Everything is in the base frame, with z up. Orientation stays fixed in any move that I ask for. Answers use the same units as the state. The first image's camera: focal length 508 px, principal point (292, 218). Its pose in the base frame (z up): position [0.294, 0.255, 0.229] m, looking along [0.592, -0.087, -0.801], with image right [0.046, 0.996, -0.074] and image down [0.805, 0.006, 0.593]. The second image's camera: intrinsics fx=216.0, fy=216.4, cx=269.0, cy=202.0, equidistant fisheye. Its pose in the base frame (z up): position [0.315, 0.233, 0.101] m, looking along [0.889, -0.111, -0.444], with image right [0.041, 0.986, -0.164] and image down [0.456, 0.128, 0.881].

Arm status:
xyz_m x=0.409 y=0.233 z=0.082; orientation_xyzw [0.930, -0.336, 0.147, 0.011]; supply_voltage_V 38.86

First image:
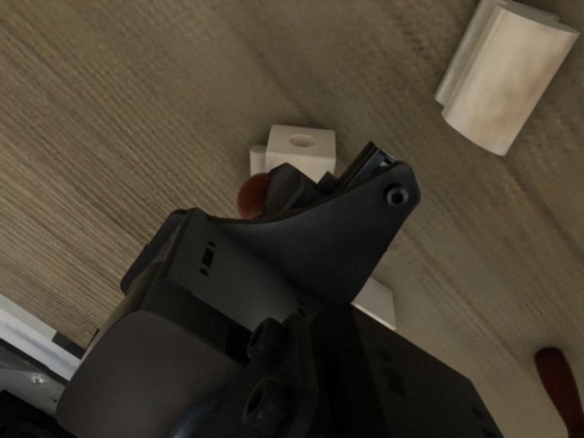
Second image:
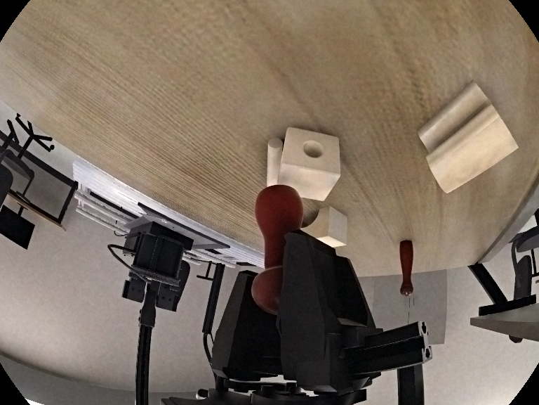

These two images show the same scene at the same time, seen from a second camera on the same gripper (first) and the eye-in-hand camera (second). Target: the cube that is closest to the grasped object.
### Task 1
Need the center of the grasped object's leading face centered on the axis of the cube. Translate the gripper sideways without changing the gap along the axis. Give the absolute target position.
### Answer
x=0.409 y=0.247 z=0.082

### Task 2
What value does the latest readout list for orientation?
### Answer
[0.930, -0.336, 0.147, 0.011]

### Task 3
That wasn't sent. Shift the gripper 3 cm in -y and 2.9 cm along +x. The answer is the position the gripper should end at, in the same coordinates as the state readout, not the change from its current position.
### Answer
x=0.438 y=0.203 z=0.082
